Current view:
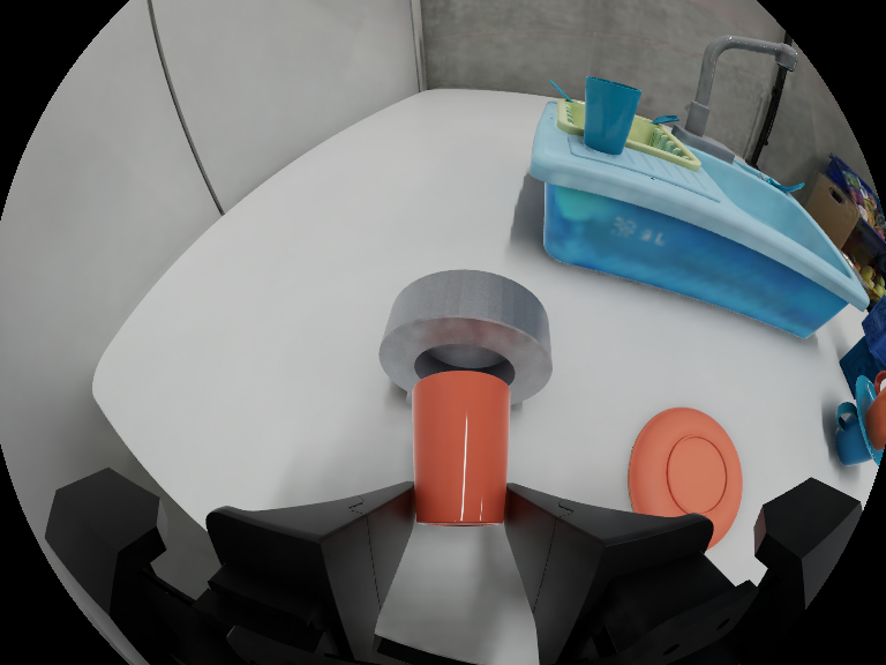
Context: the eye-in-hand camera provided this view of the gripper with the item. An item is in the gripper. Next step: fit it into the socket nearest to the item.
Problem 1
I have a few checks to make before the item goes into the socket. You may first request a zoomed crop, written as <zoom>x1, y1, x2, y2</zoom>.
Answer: <zoom>300, 240, 620, 560</zoom>
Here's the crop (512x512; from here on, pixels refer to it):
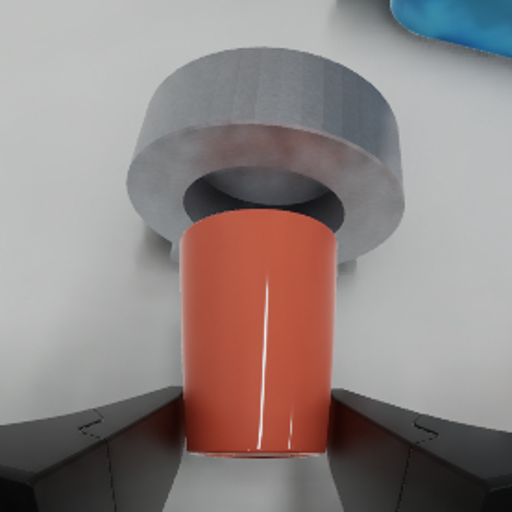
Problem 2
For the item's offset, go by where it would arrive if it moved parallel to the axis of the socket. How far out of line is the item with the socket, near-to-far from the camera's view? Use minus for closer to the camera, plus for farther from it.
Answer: -3.8 mm
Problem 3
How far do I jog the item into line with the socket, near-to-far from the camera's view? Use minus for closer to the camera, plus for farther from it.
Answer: +3.8 mm
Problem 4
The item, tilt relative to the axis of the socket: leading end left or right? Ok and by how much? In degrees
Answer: 6° left
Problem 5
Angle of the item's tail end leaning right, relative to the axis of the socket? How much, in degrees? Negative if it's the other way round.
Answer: 6
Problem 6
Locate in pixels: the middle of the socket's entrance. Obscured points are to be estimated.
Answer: (263, 213)
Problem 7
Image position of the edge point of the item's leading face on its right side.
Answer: (335, 248)
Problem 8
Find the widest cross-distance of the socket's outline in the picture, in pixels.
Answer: 161
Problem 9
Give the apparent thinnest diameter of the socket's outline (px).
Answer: 82
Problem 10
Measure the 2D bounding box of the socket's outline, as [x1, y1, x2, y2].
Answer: [183, 166, 344, 250]
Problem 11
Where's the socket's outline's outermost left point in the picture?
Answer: (183, 204)
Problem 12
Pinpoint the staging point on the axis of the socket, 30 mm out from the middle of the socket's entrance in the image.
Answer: (251, 315)
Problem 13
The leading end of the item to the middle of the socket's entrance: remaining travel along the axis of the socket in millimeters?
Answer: 12.6 mm
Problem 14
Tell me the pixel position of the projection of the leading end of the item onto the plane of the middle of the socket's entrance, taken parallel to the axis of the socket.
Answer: (263, 206)
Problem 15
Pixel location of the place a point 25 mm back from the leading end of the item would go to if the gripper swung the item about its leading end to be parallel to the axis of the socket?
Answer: (247, 339)
